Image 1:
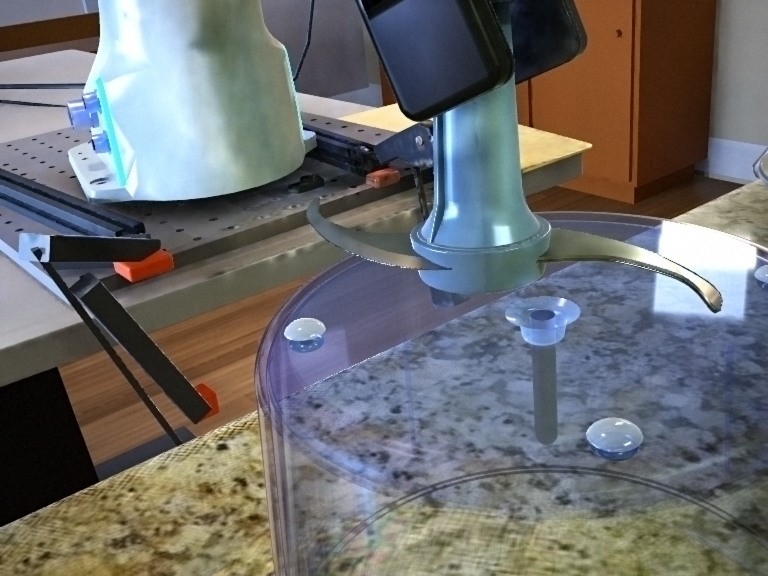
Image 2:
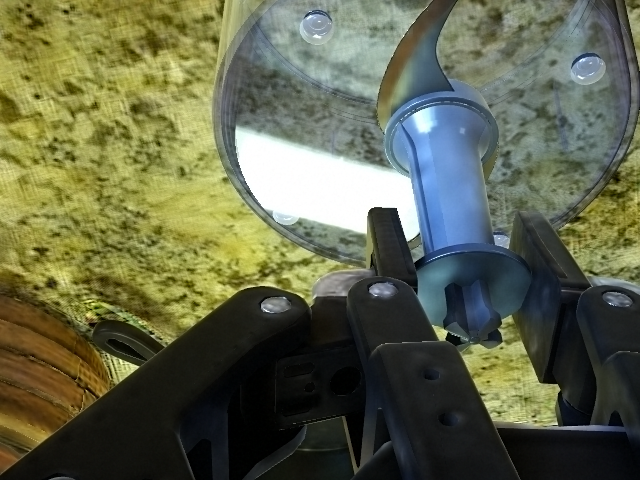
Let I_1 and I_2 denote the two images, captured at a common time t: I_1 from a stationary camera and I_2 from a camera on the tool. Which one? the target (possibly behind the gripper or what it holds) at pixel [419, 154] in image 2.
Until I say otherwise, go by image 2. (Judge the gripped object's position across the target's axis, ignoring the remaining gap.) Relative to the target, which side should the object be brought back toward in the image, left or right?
Left
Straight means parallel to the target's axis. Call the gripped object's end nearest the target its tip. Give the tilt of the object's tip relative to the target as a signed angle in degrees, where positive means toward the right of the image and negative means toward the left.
-3°
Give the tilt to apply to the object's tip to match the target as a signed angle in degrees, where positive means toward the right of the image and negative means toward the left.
+3°
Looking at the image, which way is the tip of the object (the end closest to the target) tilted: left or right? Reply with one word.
left
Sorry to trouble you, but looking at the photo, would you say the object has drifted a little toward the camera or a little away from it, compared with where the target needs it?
toward
